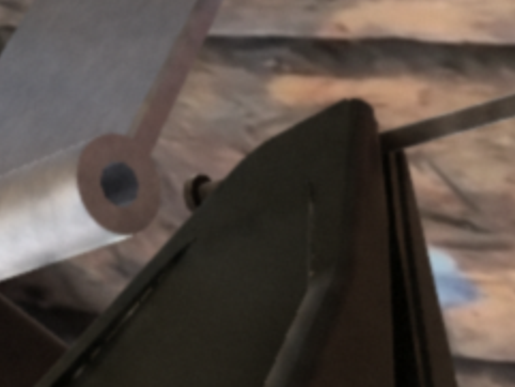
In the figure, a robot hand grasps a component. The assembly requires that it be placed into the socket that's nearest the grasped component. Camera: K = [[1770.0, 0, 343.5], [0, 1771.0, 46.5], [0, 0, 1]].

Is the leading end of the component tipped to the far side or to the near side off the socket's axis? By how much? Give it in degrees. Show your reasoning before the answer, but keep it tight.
Leading end at [196, 196]
30 mm back along its center line: [466, 119]
If it were straight, that would be at [425, 116]
The difference has a component of 41.8 px to the far side
At about 7.75 px/mm, that's 41.8 / 7.75 = 5.4 mm
Its tail end leans asin(5.4 / 30) = 10° that way, so its leading end points to the near side
Final answer: 10 deg to the near side
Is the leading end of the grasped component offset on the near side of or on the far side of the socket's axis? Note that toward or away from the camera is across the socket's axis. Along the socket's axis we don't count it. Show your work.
Leading end at [196, 196], socket at [119, 183]
Gap along the axis ≈ 16.2 mm
Pushed straight in, it lands at [94, 232]
Its miss has a component of 39.9 px to the near side
Scale that way ≈ 7.84 px/mm
Offset = 39.9 / 7.84 = 5.1 mm
Final answer: Near side
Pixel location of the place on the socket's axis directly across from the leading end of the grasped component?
[221, 145]
